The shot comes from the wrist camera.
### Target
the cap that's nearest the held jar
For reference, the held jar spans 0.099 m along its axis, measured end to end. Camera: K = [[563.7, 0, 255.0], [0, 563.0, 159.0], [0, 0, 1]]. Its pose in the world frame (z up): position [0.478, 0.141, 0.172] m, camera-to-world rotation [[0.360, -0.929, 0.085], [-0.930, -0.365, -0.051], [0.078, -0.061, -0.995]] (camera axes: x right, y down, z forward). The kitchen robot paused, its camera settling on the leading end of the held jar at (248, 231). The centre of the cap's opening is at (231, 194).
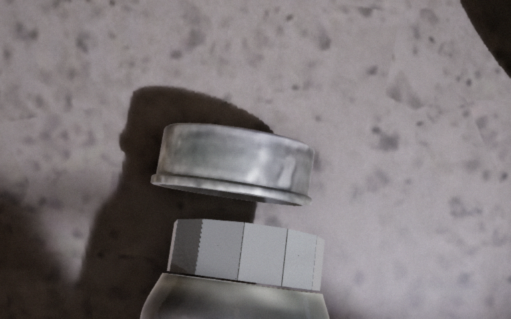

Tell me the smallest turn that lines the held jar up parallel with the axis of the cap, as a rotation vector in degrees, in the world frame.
[1, -6, 0]
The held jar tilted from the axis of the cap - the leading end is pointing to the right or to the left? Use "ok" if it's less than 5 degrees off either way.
ok
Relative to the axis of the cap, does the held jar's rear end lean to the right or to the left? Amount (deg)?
1 degree right
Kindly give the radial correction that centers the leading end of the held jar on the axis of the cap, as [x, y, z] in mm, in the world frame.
[-1.8, 4.9, -11.3]
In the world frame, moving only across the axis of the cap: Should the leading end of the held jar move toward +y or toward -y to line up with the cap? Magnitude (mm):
4.9 mm +y
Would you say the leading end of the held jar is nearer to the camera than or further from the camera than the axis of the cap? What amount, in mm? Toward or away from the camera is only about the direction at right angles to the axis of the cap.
Hard to tell from this view: somewhere between 14.0 mm nearer and 5.0 mm further. A closer look or another angle would help.
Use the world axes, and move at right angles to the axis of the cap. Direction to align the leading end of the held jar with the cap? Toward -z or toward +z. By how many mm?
Unclear from this view: somewhere between 15.0 mm -z and 2.0 mm +z. A closer look or another angle would help.
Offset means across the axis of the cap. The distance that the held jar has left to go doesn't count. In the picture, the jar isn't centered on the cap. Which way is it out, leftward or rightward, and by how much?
Rightward, 5.8 mm
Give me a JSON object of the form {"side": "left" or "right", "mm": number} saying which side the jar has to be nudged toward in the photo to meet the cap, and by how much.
{"side": "left", "mm": 5.8}
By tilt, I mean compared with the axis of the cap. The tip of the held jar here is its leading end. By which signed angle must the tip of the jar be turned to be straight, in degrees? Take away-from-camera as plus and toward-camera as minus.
-6°
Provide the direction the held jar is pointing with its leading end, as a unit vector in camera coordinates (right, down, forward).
[0.12, -0.97, 0.22]
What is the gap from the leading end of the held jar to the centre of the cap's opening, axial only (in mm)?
9.1
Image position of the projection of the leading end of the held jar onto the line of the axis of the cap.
(226, 228)
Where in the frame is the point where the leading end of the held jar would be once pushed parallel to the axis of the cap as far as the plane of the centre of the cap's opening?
(253, 194)
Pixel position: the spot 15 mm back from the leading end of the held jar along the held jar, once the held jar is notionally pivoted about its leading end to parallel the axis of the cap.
(240, 293)
